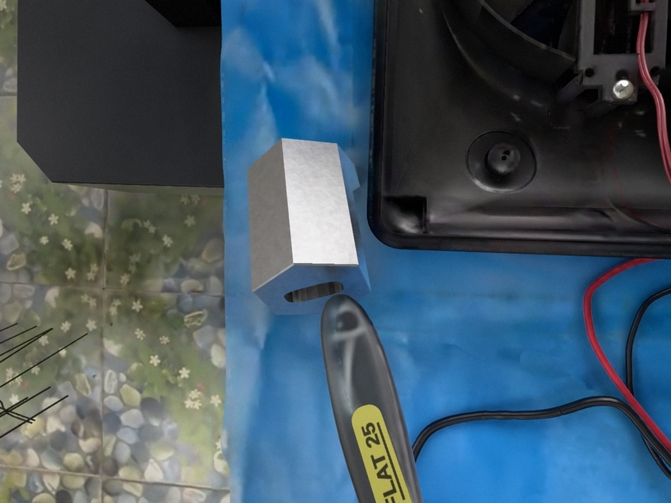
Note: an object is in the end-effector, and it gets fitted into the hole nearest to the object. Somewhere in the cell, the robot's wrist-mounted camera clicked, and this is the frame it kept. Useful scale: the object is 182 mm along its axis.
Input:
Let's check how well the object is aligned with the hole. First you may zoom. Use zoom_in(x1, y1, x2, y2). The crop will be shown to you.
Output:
zoom_in(150, 183, 470, 503)
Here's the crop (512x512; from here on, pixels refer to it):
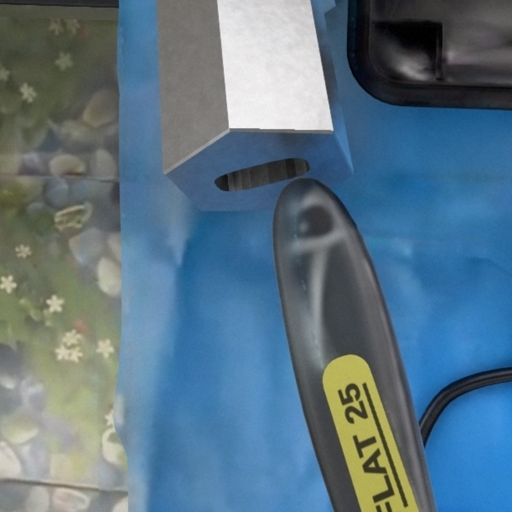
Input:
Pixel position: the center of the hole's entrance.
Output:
(262, 175)
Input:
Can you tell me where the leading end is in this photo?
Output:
(298, 179)
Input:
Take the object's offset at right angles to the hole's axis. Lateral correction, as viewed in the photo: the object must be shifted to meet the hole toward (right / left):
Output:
Left
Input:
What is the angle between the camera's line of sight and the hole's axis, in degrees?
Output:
63°
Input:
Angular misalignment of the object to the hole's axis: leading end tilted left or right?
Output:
left
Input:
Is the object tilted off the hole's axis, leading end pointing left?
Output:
yes
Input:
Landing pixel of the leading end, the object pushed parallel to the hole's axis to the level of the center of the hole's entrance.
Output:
(296, 165)
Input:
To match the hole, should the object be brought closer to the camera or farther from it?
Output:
Farther
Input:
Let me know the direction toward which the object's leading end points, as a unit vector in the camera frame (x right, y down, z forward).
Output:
[-0.23, -0.82, 0.52]
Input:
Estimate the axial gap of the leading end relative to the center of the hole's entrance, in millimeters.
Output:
3.5 mm
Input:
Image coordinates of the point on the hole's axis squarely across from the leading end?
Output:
(263, 189)
